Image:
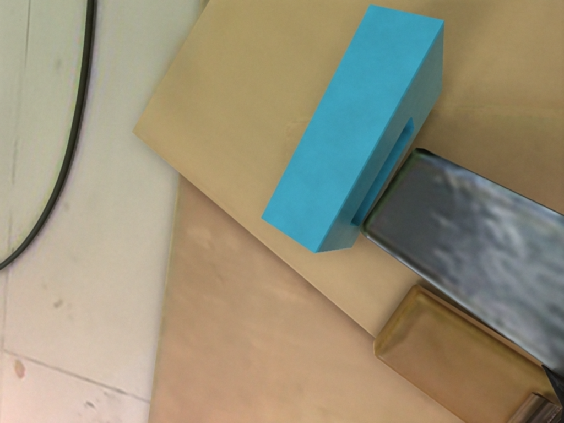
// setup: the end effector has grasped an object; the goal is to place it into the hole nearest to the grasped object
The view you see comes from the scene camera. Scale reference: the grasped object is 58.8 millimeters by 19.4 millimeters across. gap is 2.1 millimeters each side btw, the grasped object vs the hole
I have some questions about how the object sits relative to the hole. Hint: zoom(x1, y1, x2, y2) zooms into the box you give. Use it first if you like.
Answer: zoom(264, 50, 564, 350)
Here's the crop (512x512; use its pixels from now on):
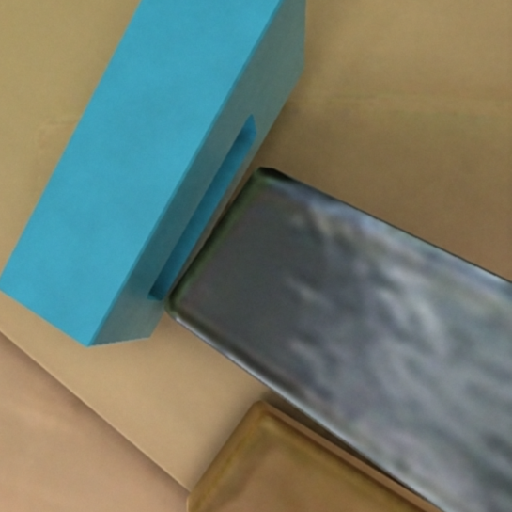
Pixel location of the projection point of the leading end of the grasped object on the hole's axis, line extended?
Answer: [213, 219]
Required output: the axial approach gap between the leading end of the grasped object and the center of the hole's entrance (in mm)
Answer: 3.8 mm
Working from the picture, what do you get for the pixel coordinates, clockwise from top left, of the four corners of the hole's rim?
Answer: [251, 110], [257, 135], [162, 301], [145, 299]
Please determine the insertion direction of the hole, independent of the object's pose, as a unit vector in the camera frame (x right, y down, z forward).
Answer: [-0.77, -0.48, 0.43]
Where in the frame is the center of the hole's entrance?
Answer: [202, 214]
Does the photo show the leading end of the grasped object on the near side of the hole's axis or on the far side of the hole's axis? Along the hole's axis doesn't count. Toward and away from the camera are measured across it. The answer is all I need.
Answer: Far side
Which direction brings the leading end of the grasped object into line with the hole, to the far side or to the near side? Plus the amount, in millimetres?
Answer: Near side, 17.7 mm
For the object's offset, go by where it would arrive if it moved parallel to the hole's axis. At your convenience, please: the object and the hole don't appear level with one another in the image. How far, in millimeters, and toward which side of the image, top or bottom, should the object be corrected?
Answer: Toward the top, 6.5 mm
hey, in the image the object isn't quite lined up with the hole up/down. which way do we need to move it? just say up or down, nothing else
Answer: up
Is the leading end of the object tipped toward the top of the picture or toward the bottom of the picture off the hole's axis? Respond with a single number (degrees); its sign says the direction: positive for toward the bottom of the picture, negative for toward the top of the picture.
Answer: -4
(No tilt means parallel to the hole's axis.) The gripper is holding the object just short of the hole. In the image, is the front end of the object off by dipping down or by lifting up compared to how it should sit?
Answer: up
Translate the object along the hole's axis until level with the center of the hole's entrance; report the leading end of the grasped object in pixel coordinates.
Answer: [203, 237]
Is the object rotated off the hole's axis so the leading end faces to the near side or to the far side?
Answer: Far side
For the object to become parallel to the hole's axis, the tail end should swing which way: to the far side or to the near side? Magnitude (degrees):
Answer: Far side, 7 degrees
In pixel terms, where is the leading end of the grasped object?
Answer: [213, 242]
